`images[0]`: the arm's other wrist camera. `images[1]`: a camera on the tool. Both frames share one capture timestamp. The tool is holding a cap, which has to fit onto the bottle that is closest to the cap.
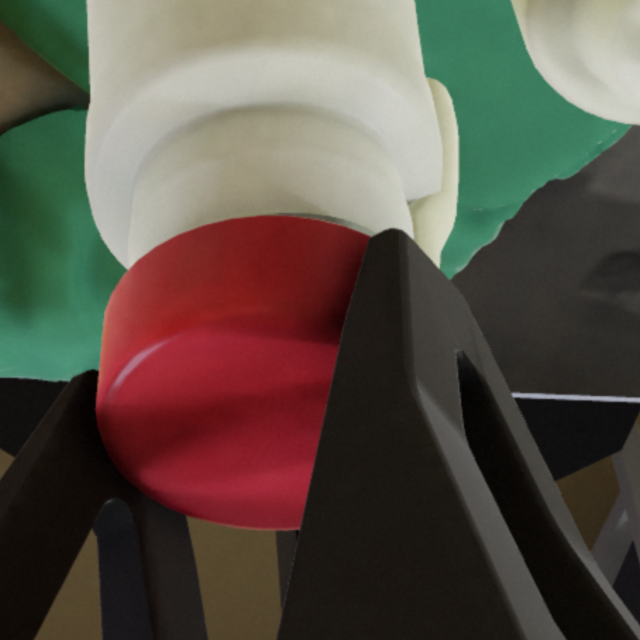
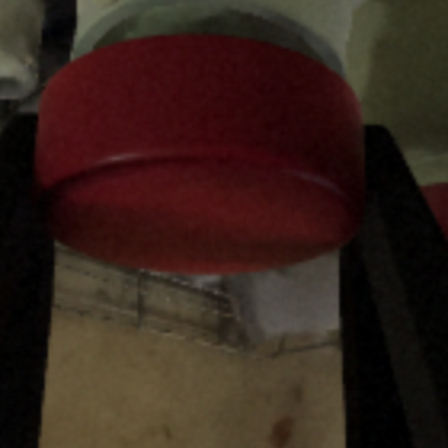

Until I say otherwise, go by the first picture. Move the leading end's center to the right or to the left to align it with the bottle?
right
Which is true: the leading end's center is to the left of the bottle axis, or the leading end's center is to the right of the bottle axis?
left
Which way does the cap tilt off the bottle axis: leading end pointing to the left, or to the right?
right
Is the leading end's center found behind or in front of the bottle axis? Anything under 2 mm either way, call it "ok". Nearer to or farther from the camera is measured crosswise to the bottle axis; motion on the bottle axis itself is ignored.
ok
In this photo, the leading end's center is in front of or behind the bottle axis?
in front
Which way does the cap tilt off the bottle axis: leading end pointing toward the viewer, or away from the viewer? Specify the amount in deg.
0.8° away
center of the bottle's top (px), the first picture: (282, 316)
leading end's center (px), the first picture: (274, 338)
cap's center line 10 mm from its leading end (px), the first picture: (273, 407)
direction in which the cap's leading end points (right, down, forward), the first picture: [-0.01, -0.74, 0.68]
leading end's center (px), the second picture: (202, 123)
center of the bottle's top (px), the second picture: (204, 83)
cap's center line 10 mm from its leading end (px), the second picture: (200, 200)
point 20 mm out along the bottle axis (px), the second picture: (190, 235)
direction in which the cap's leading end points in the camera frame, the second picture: [0.00, -0.92, 0.39]
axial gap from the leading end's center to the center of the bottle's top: 5 mm
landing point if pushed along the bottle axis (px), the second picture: (205, 91)
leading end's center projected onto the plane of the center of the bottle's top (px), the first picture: (272, 308)
